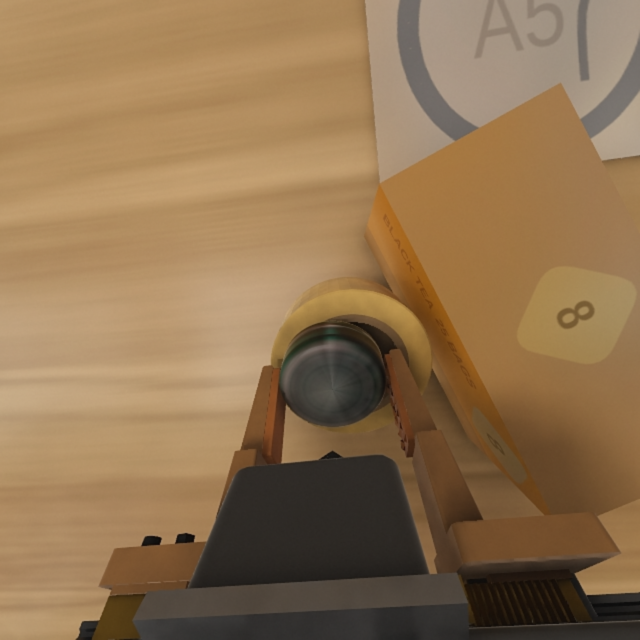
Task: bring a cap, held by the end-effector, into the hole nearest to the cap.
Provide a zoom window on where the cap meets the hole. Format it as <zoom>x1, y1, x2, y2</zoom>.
<zoom>190, 230, 450, 490</zoom>
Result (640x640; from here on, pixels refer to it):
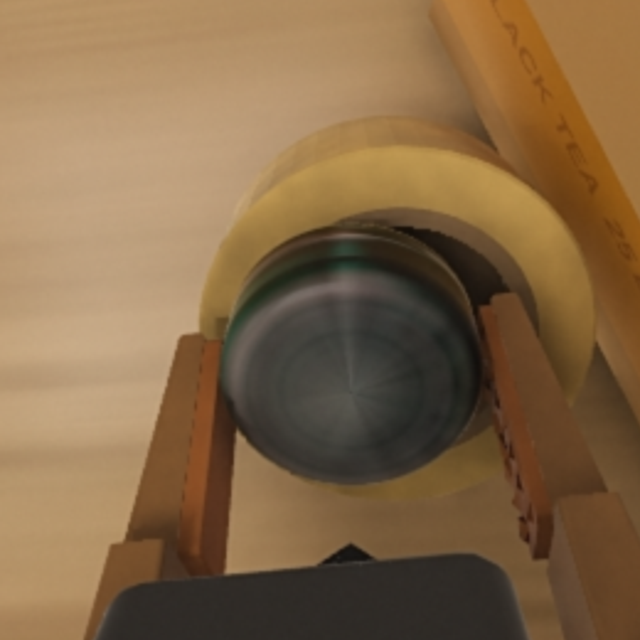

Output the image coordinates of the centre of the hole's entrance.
(396, 341)

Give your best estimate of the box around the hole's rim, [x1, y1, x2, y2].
[275, 227, 519, 443]

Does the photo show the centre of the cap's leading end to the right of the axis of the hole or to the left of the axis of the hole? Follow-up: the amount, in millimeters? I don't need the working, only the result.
7.8 mm left

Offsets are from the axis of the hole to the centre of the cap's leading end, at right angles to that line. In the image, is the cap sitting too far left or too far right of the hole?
Left

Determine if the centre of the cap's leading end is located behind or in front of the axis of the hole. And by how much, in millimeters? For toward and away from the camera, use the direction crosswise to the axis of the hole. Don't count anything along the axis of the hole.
5.5 mm in front

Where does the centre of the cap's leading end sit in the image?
(350, 332)

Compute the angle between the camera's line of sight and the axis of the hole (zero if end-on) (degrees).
29

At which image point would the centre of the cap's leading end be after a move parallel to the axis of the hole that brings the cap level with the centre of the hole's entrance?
(350, 319)

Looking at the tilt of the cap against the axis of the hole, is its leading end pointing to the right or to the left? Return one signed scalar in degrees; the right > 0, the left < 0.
1

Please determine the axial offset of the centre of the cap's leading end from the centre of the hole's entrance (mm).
4.9

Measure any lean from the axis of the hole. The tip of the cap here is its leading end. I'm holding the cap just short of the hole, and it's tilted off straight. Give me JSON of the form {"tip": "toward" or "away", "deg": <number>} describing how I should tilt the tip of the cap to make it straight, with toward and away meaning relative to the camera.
{"tip": "away", "deg": 4}

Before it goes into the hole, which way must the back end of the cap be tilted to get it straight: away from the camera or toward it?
The back end must be tilted 4° toward the camera.

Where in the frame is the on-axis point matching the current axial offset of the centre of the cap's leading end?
(399, 355)

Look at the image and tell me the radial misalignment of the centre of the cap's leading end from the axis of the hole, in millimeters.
9.5
